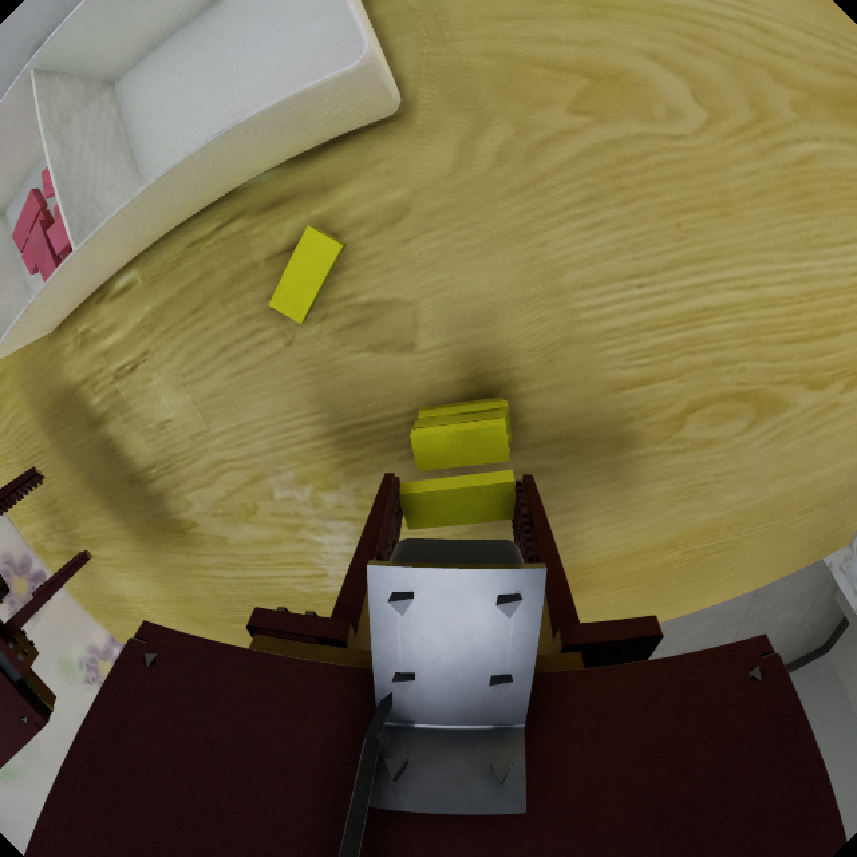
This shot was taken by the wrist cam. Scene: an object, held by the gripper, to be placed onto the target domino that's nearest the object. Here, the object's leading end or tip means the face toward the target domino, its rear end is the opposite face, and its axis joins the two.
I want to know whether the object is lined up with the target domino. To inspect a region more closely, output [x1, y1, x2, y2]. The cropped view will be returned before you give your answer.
[370, 380, 560, 570]
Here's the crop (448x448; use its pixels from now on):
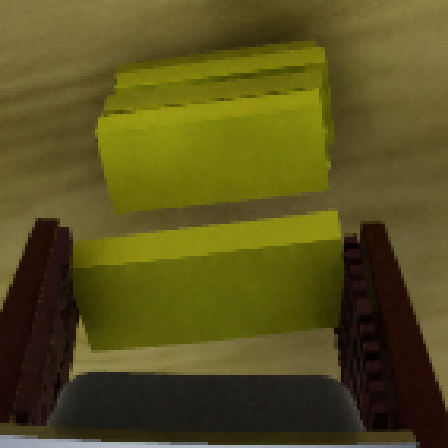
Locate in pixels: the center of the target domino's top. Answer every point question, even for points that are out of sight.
(214, 163)
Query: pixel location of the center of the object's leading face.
(210, 270)
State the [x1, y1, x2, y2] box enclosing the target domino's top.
[93, 105, 330, 216]
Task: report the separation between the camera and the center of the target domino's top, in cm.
19.3 cm
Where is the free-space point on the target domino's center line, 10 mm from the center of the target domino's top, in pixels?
(213, 191)
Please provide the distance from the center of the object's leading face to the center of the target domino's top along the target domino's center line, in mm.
33.7 mm
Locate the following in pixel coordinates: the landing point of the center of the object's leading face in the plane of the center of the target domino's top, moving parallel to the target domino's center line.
(213, 164)
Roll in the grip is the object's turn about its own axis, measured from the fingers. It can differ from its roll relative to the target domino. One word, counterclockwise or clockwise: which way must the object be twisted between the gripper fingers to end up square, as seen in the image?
clockwise
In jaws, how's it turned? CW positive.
-10°
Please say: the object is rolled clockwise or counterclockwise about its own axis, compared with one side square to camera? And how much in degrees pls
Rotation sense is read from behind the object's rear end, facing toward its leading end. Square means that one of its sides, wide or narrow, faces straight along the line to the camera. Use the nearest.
counterclockwise, 10 deg
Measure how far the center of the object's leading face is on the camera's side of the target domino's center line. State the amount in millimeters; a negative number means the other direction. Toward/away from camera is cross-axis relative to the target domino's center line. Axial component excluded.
-0.4
